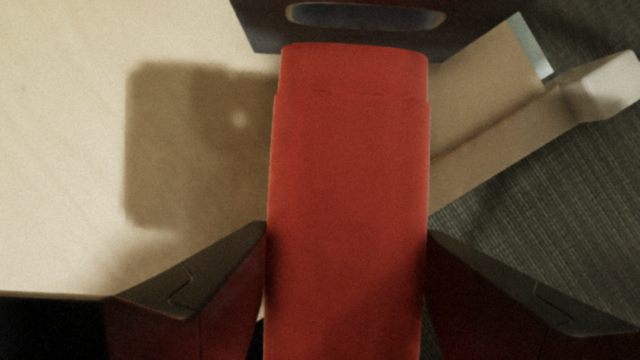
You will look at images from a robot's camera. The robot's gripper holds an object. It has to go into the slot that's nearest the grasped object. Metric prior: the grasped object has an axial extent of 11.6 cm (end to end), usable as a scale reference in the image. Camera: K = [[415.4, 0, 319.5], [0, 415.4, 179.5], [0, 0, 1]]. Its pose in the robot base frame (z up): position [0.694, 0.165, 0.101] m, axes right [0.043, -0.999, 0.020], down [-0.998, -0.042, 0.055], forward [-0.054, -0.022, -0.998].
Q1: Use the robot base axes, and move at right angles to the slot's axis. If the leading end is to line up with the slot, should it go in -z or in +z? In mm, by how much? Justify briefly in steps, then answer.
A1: Move right ≈ 2.6 mm, along [0.00, -1.00, 0.10]
Move away from the camera ≈ 6.1 mm, along [0.00, -0.10, -1.00]
z: 2.6 × 0.1 + 6.1 × -1.0 = -5.8 mm
Answer: -z, 5.8 mm
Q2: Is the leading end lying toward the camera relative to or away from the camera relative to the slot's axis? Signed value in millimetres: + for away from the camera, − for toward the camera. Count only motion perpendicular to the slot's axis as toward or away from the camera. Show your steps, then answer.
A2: Leading end at (353, 59), slot at (364, 17)
Gap along the axis ≈ 13.6 mm
Pushed straight in, it lands at (355, 10)
Its miss has a component of 7.3 px toward the camera
Scale that way ≈ 1.21 px/mm
Offset = 7.3 / 1.21 = 6.0 mm
Answer: -6.0
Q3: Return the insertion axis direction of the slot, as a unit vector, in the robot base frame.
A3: [1.00, 0.00, 0.00]
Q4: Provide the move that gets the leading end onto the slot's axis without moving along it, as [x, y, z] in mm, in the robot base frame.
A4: [0.0, -3.2, -5.8]
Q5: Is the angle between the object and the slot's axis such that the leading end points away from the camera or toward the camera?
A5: Away
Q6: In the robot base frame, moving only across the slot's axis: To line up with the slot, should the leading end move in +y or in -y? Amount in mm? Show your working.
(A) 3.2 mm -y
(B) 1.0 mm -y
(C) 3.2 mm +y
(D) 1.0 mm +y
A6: Move right ≈ 2.6 mm, along [0.00, -1.00, 0.10]
Move away from the camera ≈ 6.1 mm, along [0.00, -0.10, -1.00]
y: 2.6 × -1.0 + 6.1 × -0.1 = -3.2 mm
Answer: A
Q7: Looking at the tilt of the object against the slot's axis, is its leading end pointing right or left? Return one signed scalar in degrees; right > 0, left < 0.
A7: 0
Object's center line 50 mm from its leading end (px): (345, 238)
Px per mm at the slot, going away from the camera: 1.2
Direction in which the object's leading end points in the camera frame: [0.06, -0.98, 0.17]
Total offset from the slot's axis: 6.6 mm
